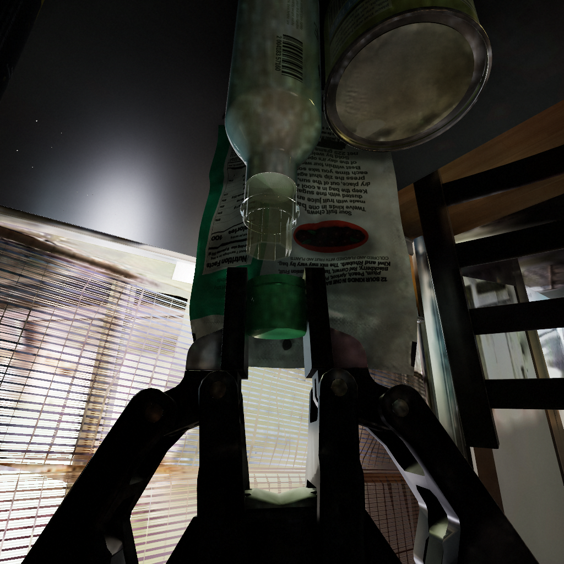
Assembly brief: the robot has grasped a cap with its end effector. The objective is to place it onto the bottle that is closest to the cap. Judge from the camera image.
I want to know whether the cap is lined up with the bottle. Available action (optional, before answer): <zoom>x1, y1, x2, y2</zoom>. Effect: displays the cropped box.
<zoom>190, 190, 380, 380</zoom>
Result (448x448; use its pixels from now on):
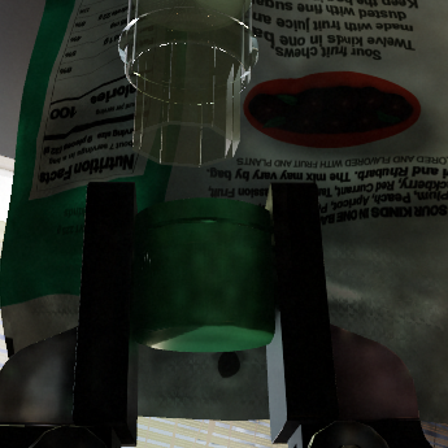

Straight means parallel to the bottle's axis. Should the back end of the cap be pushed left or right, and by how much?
Left, 2°

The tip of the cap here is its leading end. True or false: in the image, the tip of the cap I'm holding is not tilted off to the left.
False

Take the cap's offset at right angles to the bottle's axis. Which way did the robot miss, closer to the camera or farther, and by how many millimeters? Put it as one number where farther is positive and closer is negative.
-5.2 mm

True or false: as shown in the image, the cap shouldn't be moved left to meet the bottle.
False

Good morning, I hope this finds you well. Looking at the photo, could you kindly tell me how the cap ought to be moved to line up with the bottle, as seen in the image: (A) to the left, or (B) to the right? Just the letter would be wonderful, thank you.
A
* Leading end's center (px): [205, 223]
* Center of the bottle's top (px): [185, 145]
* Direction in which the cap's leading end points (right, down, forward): [0.00, -0.94, 0.35]
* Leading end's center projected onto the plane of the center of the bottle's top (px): [208, 133]
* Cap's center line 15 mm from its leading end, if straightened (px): [202, 311]
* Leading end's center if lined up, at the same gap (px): [181, 232]
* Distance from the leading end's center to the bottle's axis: 6.6 mm
